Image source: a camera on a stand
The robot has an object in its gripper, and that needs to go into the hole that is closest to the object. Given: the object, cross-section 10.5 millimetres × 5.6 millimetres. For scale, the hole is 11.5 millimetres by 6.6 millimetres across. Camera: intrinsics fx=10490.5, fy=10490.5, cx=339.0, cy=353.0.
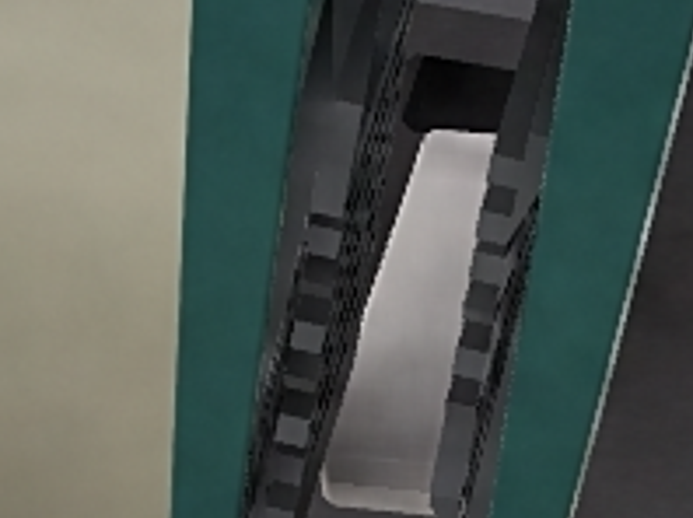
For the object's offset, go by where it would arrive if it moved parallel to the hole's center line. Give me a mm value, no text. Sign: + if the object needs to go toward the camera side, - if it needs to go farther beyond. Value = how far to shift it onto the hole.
2.8

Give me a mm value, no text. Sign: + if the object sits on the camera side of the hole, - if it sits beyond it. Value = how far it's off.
-2.8

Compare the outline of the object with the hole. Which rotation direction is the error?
Counterclockwise

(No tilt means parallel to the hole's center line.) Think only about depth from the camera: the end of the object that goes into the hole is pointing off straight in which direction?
Toward the camera

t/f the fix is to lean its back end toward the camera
true

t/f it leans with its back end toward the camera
false

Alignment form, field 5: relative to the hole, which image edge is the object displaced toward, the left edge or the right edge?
Right edge

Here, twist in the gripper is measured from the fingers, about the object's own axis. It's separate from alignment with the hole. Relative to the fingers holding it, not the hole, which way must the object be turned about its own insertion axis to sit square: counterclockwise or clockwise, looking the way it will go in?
Clockwise

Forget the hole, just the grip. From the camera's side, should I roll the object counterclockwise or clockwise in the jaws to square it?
clockwise
